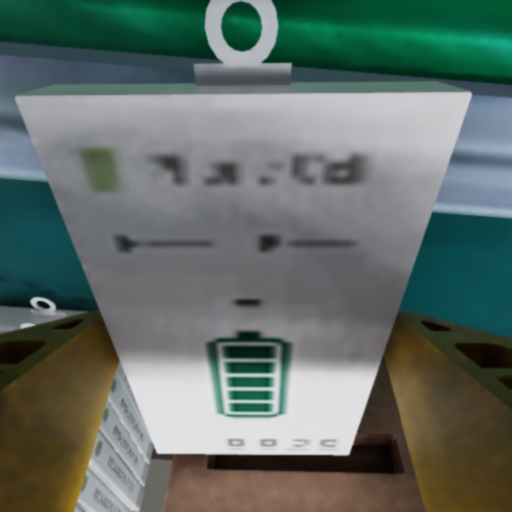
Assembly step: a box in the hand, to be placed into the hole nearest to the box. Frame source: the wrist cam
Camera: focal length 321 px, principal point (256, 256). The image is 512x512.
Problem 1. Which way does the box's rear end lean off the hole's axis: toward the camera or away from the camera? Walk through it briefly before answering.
If it were straight, the box would be seen about 18° from end-on
It's seen about 25° from end-on
Its rear end leans 25 - 18 = 7° away from the camera, so its leading end points toward the camera
Final answer: Away

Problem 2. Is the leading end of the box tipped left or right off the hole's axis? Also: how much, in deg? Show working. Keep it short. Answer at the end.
Leading end at (252, 438)
50 mm back along its center line: (250, 364)
If it were straight, that would be at (238, 383)
The difference has a component of 13.9 px right
At about 3.09 px/mm, that's 13.9 / 3.09 = 4.5 mm
Its rear end leans asin(4.5 / 50) = 5° that way, so its leading end points left
Final answer: Left, 5°

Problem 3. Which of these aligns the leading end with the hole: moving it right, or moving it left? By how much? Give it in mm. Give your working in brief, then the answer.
Leading end at (252, 438), hole at (302, 451)
Gap along the axis ≈ 5.6 mm
Pushed straight in, it lands at (254, 443)
Its miss has a component of 46.4 px left
Scale that way ≈ 2.34 px/mm
Offset = 46.4 / 2.34 = 19.8 mm
Final answer: Right, 19.8 mm

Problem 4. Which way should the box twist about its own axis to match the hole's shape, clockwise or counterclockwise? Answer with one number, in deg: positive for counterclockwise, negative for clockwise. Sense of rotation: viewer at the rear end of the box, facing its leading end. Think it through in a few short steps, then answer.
Across its leading end, its midline runs from (160, 437) to (345, 439)
Matched to the hole, that would run from (161, 434) to (346, 442)
So it's rolled about 2° counterclockwise
Final answer: -2

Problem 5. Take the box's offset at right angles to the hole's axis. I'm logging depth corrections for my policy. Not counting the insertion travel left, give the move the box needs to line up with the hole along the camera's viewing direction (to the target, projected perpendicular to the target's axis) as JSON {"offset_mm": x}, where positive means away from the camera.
{"offset_mm": -5.5}

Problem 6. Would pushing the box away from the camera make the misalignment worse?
Yes

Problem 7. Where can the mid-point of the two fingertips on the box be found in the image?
(249, 324)

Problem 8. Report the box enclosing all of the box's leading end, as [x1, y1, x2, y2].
[156, 422, 349, 456]

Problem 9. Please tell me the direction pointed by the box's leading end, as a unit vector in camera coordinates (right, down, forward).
[0.01, 0.82, 0.57]

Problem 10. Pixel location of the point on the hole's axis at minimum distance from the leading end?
(302, 446)
